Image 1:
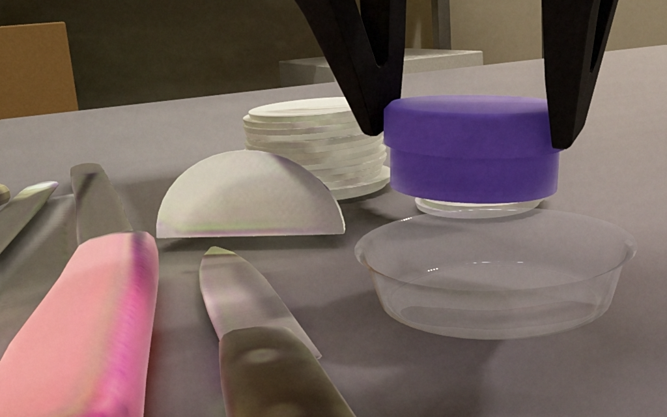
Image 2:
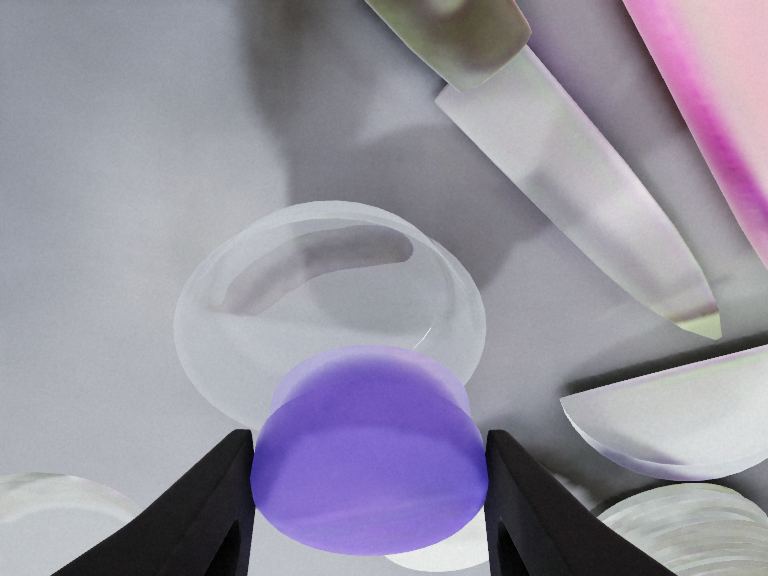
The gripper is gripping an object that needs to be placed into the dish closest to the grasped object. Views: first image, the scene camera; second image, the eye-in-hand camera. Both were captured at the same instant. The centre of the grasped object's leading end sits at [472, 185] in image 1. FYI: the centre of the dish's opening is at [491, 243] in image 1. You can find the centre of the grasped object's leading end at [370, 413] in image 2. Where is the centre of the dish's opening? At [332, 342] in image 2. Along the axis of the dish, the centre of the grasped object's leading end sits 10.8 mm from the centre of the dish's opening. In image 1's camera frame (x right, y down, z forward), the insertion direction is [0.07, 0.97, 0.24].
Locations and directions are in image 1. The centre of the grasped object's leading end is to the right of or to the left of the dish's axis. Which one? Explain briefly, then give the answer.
Leading end at [472, 185], dish at [491, 243]
Gap along the axis ≈ 10.8 mm
Pushed straight in, it lands at [473, 230]
Its miss has a component of 17.2 px left
Scale that way ≈ 4.51 px/mm
Offset = 17.2 / 4.51 = 3.8 mm
Final answer: left
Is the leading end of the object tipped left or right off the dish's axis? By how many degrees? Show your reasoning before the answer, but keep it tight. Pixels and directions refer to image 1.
Leading end at [472, 185]
10 mm back along its center line: [473, 141]
If it were straight, that would be at [470, 142]
The difference has a component of 3.0 px right
At about 4.5 px/mm, that's 3.0 / 4.5 = 0.7 mm
Its rear end leans asin(0.7 / 10) = 4° that way, so its leading end points left
Final answer: 4° left
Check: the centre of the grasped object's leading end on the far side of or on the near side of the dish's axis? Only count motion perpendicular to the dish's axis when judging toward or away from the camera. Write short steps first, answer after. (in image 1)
Image 1: leading end at [472, 185], dish at [491, 243]
Image 2: leading end at [370, 413], dish at [332, 342]
Let g be the gap along the axis, d the offset away from image 1's camera, and s the offset to the right in image 1
s ≈ -3.8 mm
In image 1 it looks 13.4 mm out along the axis: 0.96 g + 0.3 d = 13.4
In image 2 it looks 13.4 mm out along the axis: 0.68 g + 0.69 d + 0.26 s = 13.4
Solving: g = 10.8 mm, d = 10.3 mm
Final answer: far side
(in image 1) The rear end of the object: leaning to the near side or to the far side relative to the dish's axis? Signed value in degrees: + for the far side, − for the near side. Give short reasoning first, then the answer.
Leading end at [472, 185]
10 mm back along its center line: [473, 141]
If it were straight, that would be at [470, 142]
The difference has a component of 0.2 px to the far side
At about 0.77 px/mm, that's 0.2 / 0.77 = 0.3 mm
Its rear end leans asin(0.3 / 10) = 2° that way, so its leading end points to the near side
Final answer: +2
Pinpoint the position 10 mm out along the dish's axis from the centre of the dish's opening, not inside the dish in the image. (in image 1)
[489, 199]
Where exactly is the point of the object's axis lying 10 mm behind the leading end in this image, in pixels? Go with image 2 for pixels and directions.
[369, 457]
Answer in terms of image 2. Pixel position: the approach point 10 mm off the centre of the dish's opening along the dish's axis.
[332, 379]
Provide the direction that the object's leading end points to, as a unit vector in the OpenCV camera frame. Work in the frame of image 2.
[0.00, -0.65, 0.76]
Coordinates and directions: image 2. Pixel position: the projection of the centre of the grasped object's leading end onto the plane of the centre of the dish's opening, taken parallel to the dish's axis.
[368, 372]
